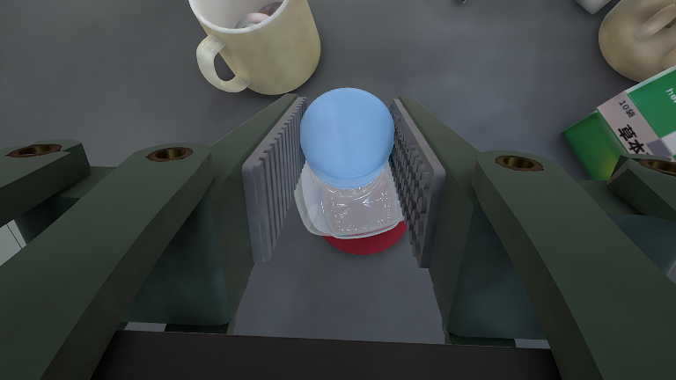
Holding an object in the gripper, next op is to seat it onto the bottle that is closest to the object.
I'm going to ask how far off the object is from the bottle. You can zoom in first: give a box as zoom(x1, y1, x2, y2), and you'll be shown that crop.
zoom(280, 60, 440, 220)
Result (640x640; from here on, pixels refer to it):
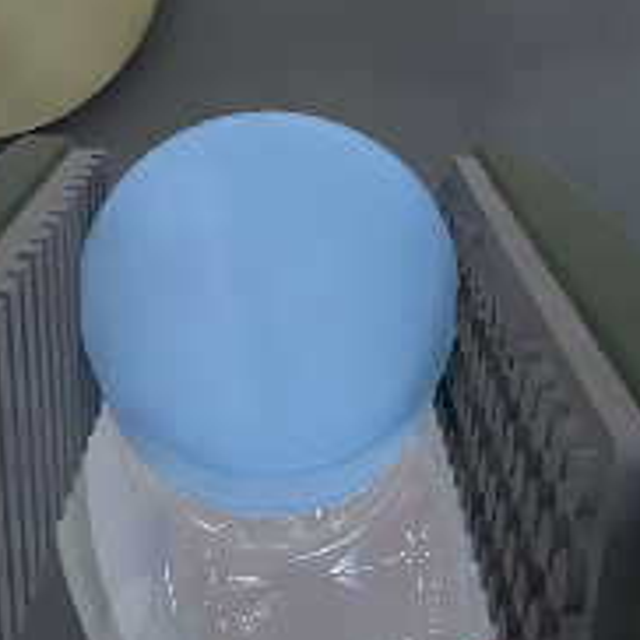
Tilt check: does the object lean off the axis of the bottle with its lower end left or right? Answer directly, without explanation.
Left
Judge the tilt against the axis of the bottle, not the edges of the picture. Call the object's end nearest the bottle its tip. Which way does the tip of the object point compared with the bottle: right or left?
Left
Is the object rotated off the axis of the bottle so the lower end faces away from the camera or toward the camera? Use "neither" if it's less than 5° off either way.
neither
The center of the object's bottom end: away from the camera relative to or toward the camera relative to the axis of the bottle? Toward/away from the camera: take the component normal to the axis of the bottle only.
Away
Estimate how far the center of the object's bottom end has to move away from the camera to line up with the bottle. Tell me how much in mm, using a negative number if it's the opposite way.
-1.6
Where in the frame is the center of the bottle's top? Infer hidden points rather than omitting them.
(272, 409)
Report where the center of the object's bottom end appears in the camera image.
(268, 354)
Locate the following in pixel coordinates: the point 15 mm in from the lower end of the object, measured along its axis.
(268, 301)
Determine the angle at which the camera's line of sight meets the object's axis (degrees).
17°
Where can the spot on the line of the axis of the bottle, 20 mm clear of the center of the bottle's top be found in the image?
(257, 354)
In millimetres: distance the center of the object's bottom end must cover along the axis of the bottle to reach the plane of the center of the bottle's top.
Hard to tell when looking along the axis: about 11 to 26 mm. A side view would help.
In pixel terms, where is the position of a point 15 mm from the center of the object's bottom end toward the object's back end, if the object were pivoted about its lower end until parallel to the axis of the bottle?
(254, 301)
